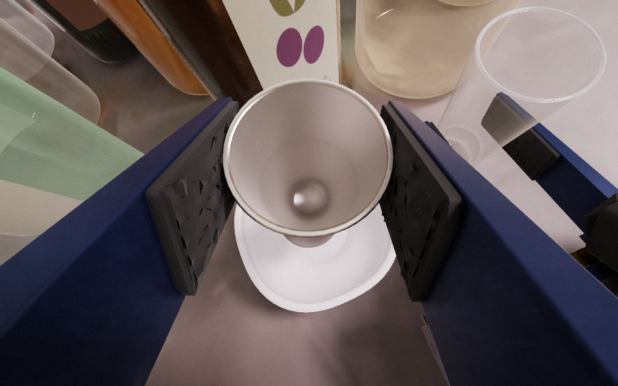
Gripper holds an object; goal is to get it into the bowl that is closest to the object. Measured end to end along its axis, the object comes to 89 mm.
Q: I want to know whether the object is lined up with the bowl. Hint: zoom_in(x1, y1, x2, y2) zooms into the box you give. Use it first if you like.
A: zoom_in(180, 76, 490, 386)
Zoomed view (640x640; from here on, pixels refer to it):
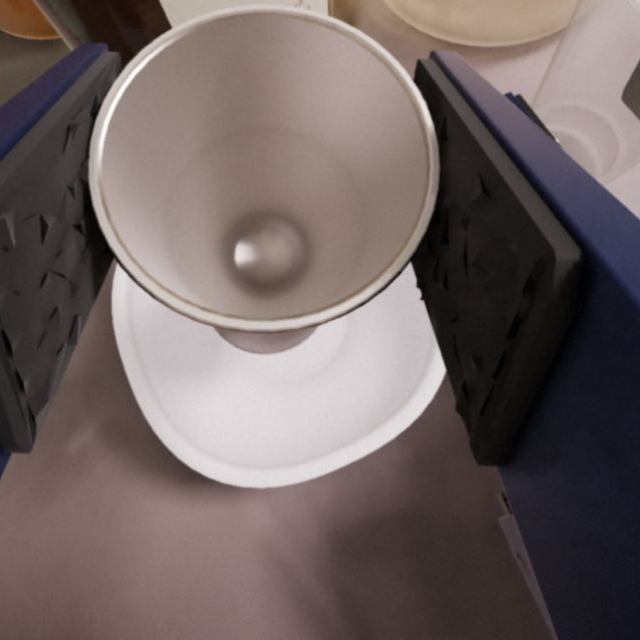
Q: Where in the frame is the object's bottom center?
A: x=265, y=289
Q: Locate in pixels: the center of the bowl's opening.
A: x=273, y=302
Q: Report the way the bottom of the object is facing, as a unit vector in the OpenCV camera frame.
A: [-0.01, 0.26, 0.97]
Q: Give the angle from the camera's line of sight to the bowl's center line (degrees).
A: 12.1 degrees
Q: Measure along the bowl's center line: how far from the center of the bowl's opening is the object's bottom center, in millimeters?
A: Can't tell exactly when looking along the axis: about 16 to 35 mm. A side view would settle it.
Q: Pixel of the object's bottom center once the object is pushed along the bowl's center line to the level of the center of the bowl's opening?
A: x=274, y=302
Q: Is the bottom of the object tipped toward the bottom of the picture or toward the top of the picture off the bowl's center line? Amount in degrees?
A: Up, 1.4 degrees
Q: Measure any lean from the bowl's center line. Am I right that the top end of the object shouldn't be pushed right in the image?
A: Yes
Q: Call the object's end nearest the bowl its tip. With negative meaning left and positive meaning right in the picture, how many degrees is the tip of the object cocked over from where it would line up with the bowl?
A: -8.2°
